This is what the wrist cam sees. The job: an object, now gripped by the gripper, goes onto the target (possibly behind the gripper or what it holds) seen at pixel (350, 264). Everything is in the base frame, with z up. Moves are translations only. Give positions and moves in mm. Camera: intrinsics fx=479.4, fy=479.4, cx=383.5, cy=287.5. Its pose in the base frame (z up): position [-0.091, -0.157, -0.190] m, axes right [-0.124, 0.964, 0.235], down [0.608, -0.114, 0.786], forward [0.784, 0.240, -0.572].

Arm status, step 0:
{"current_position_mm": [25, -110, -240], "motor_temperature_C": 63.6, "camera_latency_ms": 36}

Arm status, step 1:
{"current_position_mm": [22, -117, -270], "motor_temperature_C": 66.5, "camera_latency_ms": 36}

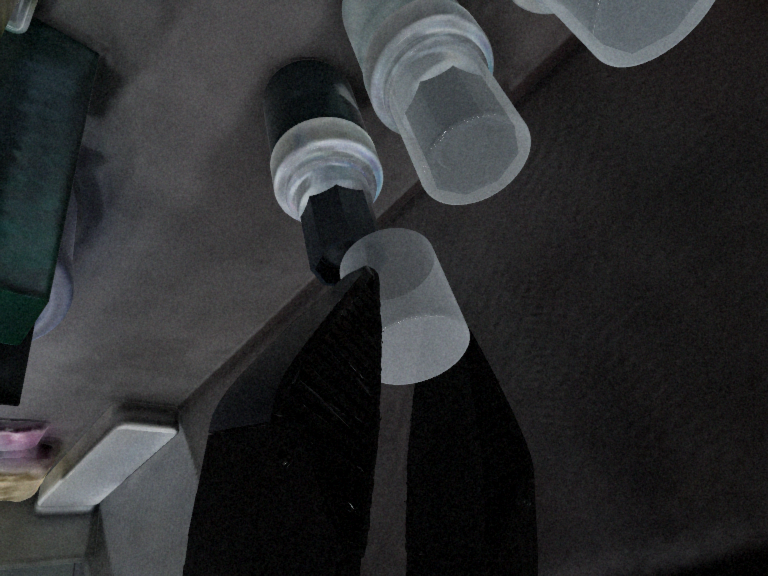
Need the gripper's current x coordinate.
22 mm
